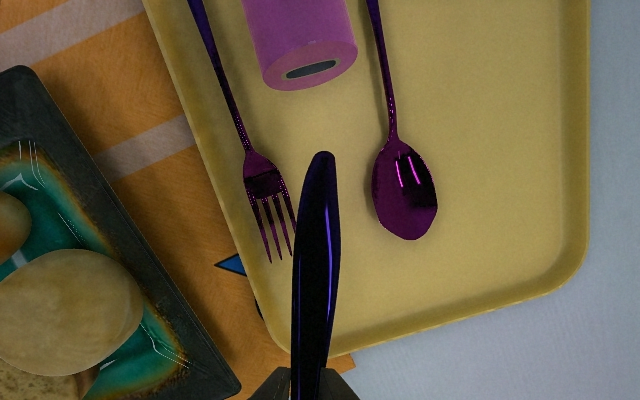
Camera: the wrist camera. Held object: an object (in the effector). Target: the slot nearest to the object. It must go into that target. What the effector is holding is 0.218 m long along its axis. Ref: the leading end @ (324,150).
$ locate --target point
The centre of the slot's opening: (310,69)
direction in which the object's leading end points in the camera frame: [0.08, -1.00, -0.06]
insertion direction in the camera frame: [-0.27, -0.96, -0.05]
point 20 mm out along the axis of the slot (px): (325,121)
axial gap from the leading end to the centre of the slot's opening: 31 mm
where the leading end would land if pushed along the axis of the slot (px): (302,67)

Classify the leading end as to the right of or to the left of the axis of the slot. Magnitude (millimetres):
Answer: 3 mm left

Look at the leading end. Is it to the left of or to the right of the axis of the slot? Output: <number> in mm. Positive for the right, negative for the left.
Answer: -3

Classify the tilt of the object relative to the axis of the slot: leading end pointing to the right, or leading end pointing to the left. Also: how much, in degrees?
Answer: 20 degrees right

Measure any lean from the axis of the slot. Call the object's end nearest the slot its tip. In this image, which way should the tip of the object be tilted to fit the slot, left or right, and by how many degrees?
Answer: Left, 20 degrees

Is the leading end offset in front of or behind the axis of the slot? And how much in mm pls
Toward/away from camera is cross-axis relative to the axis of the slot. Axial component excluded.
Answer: 4 mm in front

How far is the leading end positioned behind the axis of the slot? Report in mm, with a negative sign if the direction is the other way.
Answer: -4
